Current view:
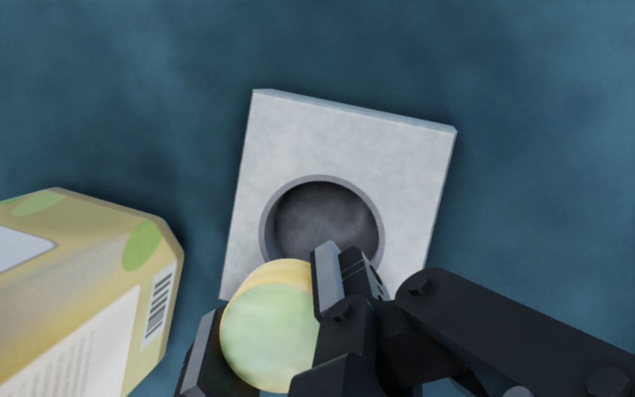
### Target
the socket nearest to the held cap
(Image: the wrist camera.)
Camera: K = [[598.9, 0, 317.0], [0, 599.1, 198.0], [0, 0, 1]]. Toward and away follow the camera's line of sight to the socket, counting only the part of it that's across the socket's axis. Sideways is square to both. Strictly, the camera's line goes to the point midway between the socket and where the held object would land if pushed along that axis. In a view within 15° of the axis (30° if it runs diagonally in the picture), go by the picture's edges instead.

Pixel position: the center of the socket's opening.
[320, 238]
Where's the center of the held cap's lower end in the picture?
[290, 310]
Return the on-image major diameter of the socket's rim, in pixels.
116 px
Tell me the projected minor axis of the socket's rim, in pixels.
110 px
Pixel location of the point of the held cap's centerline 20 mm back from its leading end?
[278, 338]
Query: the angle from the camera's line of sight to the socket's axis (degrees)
17°
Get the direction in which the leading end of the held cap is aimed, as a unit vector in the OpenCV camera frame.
[0.10, -0.18, 0.98]
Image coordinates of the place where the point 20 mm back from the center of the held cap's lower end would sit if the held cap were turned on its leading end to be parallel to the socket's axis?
[274, 339]
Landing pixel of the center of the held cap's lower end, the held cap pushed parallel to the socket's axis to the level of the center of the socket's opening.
[296, 298]
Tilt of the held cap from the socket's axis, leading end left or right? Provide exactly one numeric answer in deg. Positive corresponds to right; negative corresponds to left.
-3
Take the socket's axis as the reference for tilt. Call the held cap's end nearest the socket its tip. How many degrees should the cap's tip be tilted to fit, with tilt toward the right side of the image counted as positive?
3°
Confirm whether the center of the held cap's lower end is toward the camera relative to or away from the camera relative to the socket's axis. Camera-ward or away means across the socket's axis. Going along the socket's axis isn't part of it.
Away
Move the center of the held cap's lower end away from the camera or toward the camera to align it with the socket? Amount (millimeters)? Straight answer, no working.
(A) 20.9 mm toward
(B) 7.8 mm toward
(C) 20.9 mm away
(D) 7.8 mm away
A
